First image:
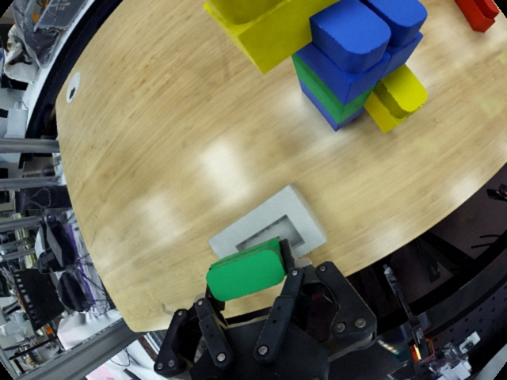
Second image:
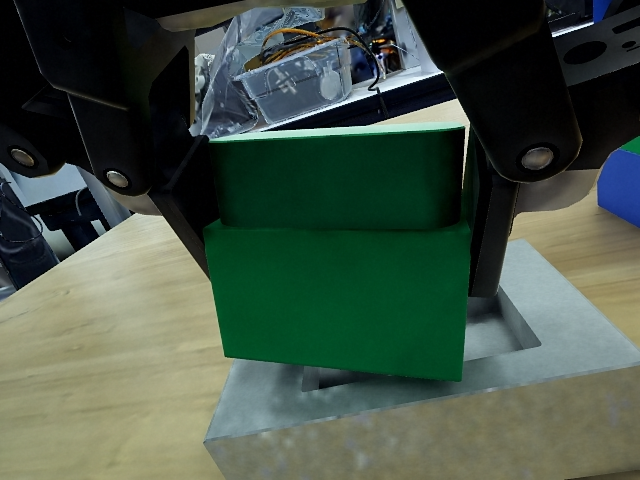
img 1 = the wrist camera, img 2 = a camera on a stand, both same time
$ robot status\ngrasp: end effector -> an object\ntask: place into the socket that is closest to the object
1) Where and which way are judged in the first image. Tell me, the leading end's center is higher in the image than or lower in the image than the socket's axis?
lower
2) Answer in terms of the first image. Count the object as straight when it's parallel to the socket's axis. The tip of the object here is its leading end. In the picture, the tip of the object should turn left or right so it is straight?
right
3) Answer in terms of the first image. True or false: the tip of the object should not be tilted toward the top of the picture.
False
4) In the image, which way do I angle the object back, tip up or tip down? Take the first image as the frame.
Tip up
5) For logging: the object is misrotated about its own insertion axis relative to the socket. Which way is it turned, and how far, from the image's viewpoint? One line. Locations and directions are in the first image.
clockwise 9.8 degrees
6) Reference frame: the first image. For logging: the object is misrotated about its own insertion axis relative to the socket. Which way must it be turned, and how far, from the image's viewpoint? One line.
counterclockwise 9.8 degrees
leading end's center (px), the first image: [256, 261]
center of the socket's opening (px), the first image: [268, 245]
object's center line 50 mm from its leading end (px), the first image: [245, 274]
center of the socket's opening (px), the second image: [405, 330]
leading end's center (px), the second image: [344, 335]
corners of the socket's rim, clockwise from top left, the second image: [310, 320], [494, 277], [543, 345], [300, 392]
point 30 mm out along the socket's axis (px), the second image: [382, 247]
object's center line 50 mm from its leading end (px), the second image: [334, 164]
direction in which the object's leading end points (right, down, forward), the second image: [0.07, 0.94, 0.33]
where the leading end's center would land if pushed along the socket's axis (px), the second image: [351, 357]
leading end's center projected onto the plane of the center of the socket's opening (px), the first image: [258, 258]
